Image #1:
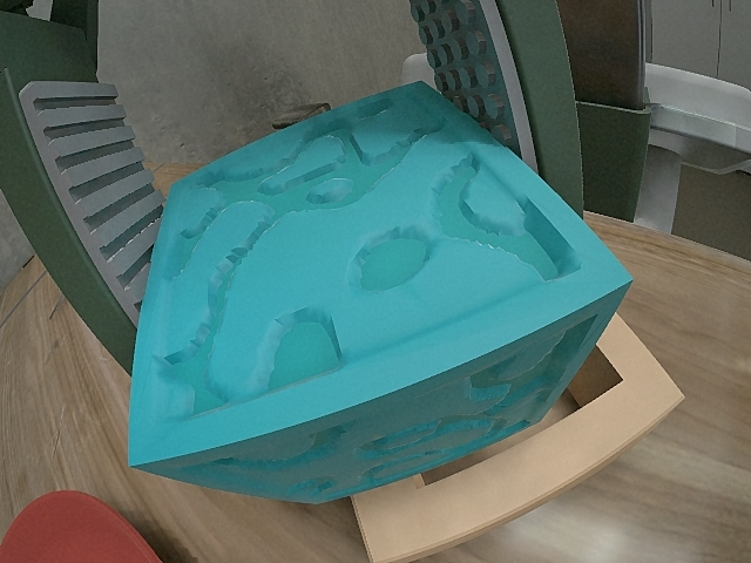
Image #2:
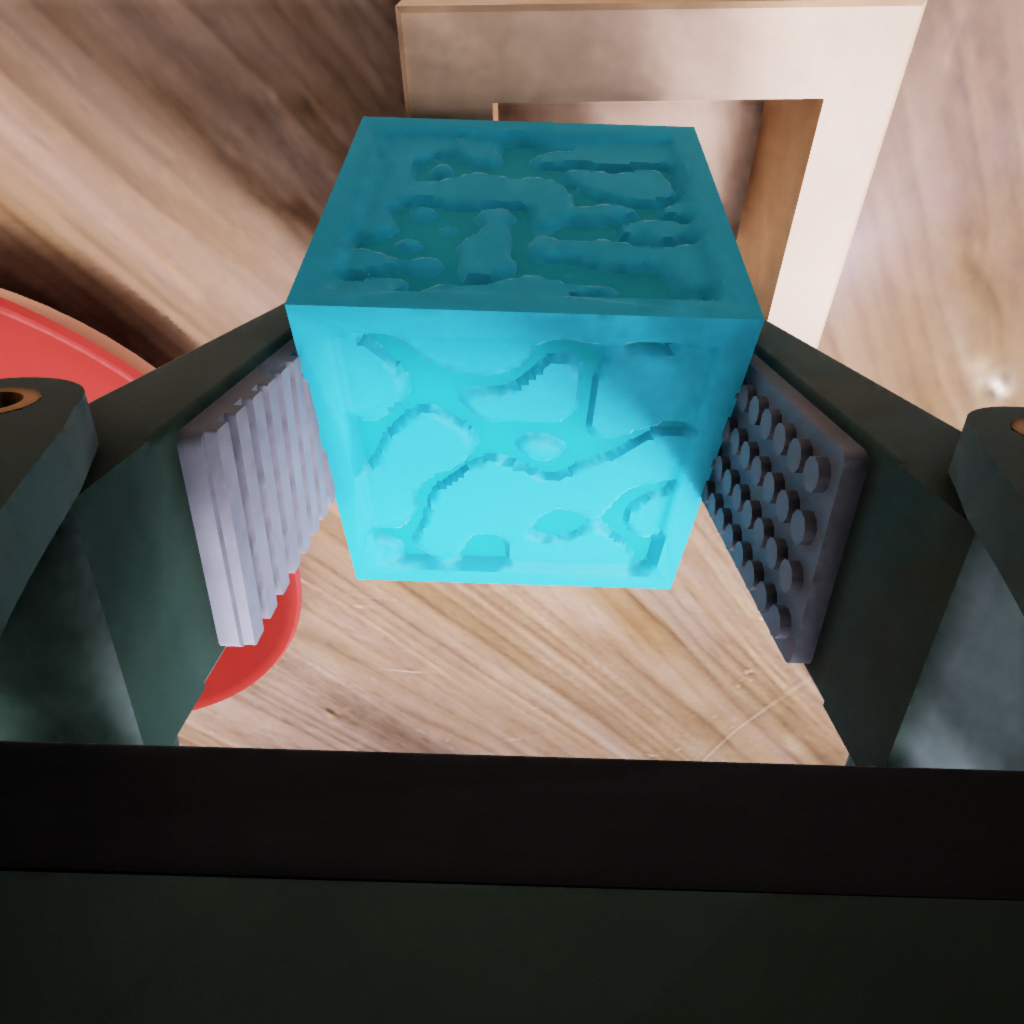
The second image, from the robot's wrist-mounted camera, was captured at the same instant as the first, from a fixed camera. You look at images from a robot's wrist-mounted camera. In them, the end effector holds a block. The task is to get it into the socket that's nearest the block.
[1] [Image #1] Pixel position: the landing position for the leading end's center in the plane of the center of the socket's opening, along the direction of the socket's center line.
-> (397, 379)
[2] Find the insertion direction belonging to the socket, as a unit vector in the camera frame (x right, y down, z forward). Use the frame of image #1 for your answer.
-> [0.26, 0.68, 0.69]
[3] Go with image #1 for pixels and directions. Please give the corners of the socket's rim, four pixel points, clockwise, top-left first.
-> (353, 315), (512, 248), (623, 380), (416, 489)
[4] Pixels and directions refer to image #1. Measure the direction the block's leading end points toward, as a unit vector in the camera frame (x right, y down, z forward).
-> [0.24, 0.58, 0.78]
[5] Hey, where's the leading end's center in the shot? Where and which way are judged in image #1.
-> (392, 368)
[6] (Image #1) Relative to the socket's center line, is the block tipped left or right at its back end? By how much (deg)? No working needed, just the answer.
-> Right, 1 degree
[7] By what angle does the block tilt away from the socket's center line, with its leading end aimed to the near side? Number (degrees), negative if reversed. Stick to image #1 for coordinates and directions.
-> -8
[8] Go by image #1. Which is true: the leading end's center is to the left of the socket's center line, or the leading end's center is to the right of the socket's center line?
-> Left
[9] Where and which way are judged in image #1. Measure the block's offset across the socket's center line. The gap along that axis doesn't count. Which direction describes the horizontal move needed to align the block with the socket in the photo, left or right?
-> Right
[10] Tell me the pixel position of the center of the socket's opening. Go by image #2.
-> (639, 263)
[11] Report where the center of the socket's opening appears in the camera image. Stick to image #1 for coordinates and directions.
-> (478, 347)
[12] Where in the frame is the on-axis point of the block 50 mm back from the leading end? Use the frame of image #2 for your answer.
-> (518, 476)
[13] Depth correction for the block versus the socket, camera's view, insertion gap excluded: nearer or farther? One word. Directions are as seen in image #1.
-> farther
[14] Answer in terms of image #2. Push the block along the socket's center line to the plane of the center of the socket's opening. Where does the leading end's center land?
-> (523, 259)
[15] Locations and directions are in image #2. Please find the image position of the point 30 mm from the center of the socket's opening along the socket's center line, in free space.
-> (664, 342)
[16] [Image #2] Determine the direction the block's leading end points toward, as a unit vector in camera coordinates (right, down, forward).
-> [0.02, -0.76, 0.65]
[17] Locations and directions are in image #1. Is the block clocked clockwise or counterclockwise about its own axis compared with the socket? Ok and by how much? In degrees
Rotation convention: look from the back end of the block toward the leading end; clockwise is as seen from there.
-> Clockwise, 2 degrees
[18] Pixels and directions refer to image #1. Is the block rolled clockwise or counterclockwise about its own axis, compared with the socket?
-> Clockwise
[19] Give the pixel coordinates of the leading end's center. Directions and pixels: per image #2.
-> (523, 272)
